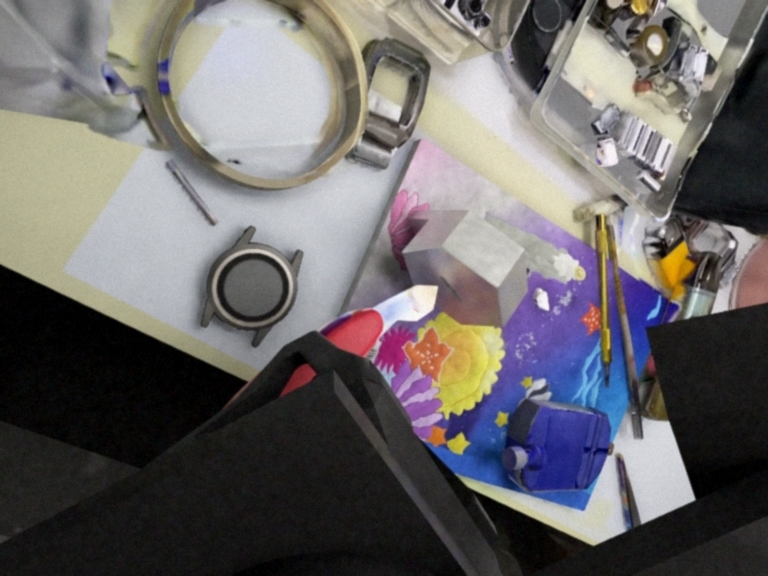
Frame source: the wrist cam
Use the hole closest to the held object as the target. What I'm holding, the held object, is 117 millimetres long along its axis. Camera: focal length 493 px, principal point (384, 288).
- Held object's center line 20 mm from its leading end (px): (404, 312)
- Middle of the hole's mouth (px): (451, 289)
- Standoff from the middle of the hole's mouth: 2.3 mm
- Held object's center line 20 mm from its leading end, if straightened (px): (411, 320)
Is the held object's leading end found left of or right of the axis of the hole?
Left
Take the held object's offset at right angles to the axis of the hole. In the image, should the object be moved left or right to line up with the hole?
Right
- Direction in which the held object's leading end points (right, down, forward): [0.74, -0.54, 0.39]
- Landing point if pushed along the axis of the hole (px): (440, 282)
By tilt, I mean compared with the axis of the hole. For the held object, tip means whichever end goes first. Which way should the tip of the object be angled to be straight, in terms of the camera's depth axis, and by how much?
Toward the camera, 2°
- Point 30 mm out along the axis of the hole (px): (412, 341)
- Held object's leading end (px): (437, 286)
